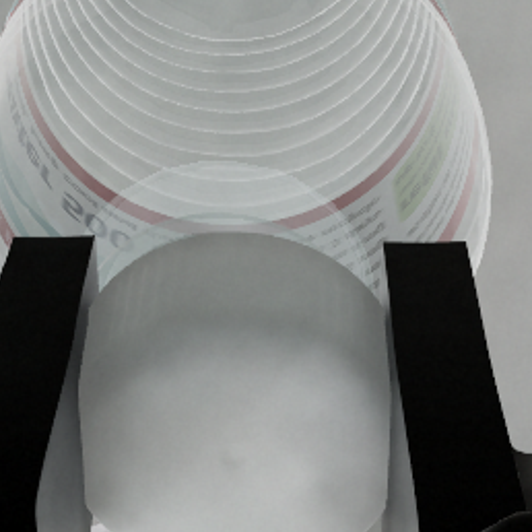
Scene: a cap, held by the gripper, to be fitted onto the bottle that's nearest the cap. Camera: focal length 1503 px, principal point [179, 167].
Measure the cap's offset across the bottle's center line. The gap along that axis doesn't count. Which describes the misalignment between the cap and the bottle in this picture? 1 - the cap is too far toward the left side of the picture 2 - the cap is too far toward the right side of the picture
2
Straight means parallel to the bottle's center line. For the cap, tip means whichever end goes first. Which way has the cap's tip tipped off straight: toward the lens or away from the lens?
Toward the lens, by 2°.
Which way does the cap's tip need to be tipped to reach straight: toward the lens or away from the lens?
Away from the lens, by 2°.
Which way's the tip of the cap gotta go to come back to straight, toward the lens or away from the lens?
Away
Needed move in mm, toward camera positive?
-8 mm
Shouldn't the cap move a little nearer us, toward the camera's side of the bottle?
No
